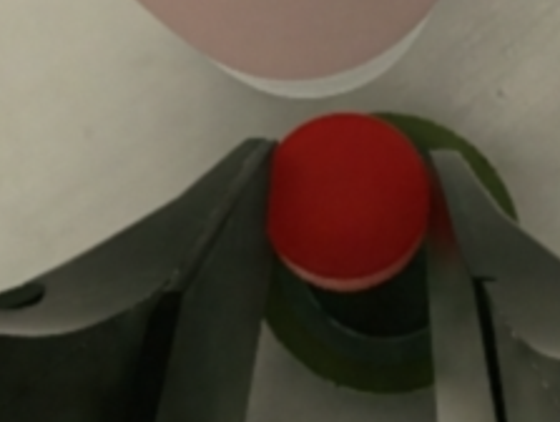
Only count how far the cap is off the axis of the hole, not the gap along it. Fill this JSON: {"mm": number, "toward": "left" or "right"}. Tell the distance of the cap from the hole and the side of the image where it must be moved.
{"mm": 7, "toward": "right"}

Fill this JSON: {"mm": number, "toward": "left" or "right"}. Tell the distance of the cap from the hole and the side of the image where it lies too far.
{"mm": 7, "toward": "left"}

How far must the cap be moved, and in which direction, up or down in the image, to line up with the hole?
8 mm down

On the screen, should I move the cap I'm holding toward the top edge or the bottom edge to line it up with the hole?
bottom

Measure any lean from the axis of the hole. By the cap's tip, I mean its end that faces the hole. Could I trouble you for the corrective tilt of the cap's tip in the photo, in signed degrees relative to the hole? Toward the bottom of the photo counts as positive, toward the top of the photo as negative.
-10.6°

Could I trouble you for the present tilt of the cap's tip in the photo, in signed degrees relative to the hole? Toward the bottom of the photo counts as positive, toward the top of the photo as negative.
+10.6°

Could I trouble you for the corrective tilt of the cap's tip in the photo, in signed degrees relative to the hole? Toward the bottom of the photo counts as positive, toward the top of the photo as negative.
-10.6°
